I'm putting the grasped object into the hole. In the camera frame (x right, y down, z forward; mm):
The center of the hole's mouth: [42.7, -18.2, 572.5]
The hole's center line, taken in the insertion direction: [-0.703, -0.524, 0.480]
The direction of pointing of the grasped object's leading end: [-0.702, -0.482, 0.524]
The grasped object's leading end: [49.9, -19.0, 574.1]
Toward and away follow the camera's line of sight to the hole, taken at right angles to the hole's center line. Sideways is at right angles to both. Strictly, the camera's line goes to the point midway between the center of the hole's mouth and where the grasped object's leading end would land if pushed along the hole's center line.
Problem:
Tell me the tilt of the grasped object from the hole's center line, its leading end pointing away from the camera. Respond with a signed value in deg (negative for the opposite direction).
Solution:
3
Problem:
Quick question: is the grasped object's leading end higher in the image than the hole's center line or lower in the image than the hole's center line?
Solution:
Higher
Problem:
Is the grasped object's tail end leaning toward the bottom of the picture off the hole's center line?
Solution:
No
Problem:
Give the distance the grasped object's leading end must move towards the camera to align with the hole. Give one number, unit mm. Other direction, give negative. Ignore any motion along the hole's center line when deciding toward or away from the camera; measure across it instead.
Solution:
4.4
